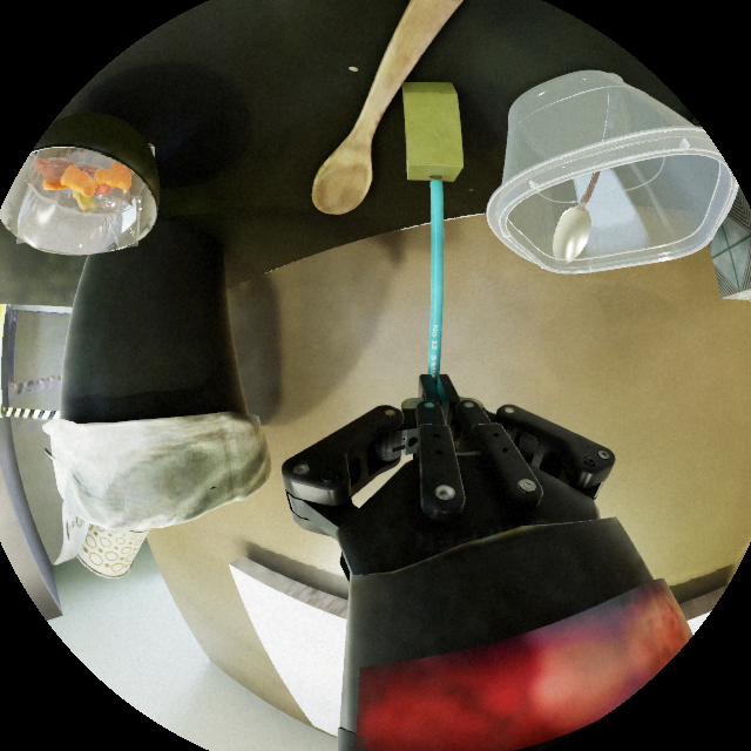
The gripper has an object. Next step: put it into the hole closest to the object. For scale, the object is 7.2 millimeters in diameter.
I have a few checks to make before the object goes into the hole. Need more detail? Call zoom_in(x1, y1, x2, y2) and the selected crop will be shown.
zoom_in(370, 120, 490, 240)
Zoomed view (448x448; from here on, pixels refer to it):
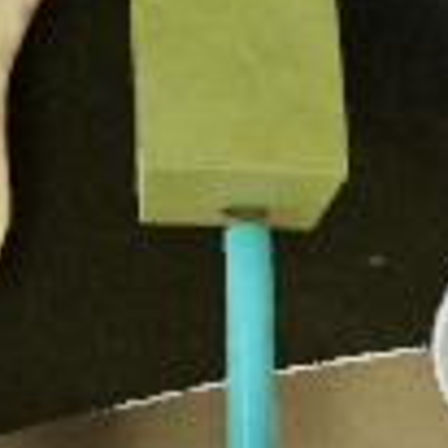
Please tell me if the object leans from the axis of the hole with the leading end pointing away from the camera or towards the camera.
away
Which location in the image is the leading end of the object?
(247, 228)
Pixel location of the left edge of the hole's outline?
(221, 211)
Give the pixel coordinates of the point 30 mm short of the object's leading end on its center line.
(251, 396)
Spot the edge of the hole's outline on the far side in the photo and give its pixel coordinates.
(246, 218)
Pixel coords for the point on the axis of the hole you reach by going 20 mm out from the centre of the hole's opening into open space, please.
(249, 324)
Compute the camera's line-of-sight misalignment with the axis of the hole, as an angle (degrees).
73°
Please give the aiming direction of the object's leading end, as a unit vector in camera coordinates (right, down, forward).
[0.01, -0.97, -0.25]
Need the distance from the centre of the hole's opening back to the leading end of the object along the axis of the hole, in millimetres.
3.8 mm
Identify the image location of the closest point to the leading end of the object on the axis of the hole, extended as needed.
(246, 232)
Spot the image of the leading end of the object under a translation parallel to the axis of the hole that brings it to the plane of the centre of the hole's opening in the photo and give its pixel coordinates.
(246, 207)
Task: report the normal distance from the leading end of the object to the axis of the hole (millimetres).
2.5 mm
